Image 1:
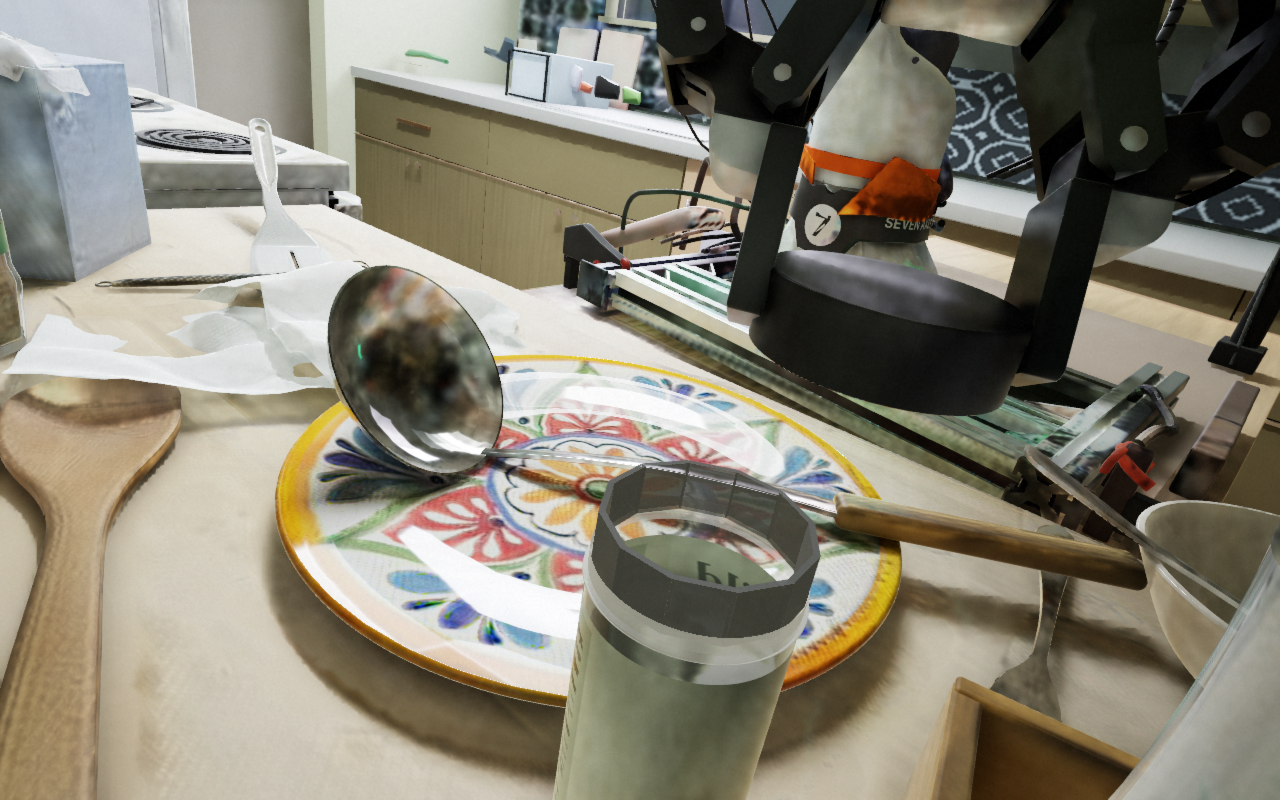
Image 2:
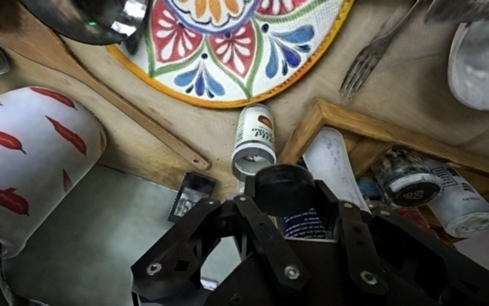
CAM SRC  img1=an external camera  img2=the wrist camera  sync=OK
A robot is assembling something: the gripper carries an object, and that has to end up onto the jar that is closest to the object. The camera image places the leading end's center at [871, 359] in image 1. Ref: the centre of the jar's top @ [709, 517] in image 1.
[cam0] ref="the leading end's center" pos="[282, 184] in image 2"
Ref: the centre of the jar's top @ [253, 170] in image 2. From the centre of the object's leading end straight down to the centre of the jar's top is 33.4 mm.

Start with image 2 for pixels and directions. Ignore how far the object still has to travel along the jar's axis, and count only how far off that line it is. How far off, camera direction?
18 mm too close to the camera.
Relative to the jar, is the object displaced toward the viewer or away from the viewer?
Toward the viewer
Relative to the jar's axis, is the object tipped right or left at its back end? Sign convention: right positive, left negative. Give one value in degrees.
1
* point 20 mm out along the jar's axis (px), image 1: [730, 430]
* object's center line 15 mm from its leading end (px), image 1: [894, 289]
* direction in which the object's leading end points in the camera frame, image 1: [-0.17, 0.89, 0.41]
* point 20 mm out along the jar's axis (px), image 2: [252, 185]
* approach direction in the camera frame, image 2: [0.07, -0.66, 0.74]
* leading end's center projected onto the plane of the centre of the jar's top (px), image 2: [279, 157]
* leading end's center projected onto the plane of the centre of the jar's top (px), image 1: [828, 495]
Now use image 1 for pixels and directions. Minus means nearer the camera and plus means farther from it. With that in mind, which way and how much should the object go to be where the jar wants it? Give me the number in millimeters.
-23 mm
